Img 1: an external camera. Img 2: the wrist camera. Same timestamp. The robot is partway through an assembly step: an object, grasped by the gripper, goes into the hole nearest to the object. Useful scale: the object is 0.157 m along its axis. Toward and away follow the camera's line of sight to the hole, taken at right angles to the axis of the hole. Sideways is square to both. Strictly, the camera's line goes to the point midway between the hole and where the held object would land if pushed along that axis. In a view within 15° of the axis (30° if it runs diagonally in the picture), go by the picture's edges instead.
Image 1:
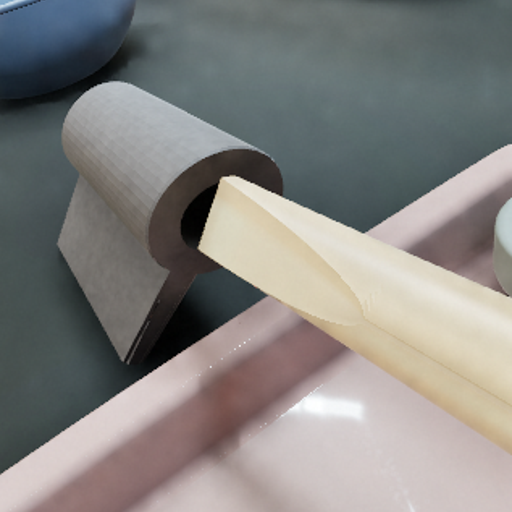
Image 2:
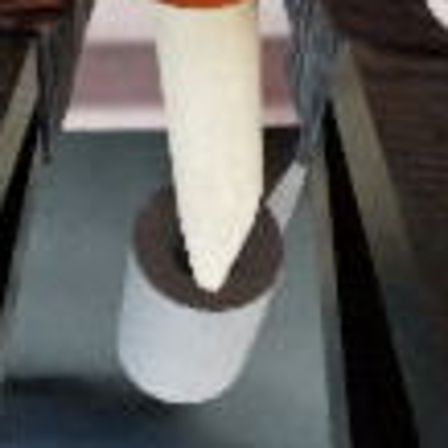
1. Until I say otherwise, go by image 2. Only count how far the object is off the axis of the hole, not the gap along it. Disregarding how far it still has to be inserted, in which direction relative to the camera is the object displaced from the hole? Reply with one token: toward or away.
toward

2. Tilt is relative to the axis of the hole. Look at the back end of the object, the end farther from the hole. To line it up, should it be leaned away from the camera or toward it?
Away

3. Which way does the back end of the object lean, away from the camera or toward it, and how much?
Toward the camera, 3 degrees.

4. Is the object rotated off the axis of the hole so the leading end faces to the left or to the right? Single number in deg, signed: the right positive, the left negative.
+9

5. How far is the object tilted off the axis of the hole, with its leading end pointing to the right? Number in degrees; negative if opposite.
+9
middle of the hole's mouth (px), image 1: (215,216)
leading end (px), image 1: (215,213)
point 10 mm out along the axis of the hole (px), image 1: (256,249)
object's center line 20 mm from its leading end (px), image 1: (340,280)
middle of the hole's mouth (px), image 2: (209,243)
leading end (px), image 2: (224,256)
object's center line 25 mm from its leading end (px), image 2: (218,181)
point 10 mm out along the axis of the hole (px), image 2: (216,215)
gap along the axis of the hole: 3 mm
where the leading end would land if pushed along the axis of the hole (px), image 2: (221,264)
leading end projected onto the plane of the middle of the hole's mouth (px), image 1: (203,203)

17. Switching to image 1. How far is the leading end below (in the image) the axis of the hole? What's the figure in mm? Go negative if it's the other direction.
0
